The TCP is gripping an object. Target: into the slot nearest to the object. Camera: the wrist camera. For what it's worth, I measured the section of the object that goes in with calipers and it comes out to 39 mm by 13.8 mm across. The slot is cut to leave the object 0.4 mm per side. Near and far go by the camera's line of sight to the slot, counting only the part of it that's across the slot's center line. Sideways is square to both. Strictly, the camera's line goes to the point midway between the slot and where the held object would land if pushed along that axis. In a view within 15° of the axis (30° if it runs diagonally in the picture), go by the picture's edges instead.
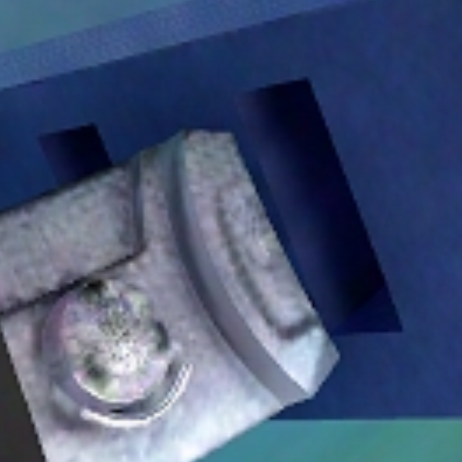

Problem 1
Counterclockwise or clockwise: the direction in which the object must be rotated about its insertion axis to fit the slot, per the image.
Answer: clockwise
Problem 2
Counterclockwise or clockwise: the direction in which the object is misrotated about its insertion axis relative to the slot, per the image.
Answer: counterclockwise
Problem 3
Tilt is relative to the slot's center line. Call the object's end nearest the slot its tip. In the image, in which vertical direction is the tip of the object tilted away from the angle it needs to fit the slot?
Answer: Down
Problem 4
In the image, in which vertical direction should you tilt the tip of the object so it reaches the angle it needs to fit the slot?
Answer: Up
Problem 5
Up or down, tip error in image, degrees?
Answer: Down 8.6°
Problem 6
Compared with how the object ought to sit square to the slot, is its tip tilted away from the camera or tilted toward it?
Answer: Toward it
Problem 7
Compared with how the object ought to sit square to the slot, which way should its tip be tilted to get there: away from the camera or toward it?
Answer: Away from the camera
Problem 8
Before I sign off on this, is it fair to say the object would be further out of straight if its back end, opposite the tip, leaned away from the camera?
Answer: Yes
